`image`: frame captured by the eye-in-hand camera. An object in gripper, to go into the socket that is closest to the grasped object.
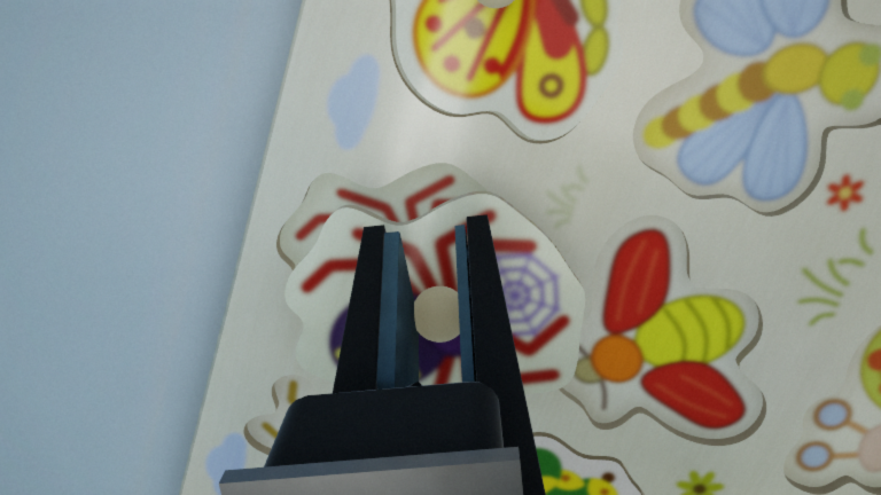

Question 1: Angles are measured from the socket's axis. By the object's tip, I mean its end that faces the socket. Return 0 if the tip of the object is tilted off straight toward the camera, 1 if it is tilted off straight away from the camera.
1
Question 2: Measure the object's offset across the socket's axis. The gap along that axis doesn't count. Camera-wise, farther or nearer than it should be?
Nearer
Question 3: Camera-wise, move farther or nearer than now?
Farther
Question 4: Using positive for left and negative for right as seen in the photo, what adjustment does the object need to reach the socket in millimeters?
+10.5 mm
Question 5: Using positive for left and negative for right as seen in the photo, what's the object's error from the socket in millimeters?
-10.5 mm
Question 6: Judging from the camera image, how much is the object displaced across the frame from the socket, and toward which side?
10.5 mm toward the right
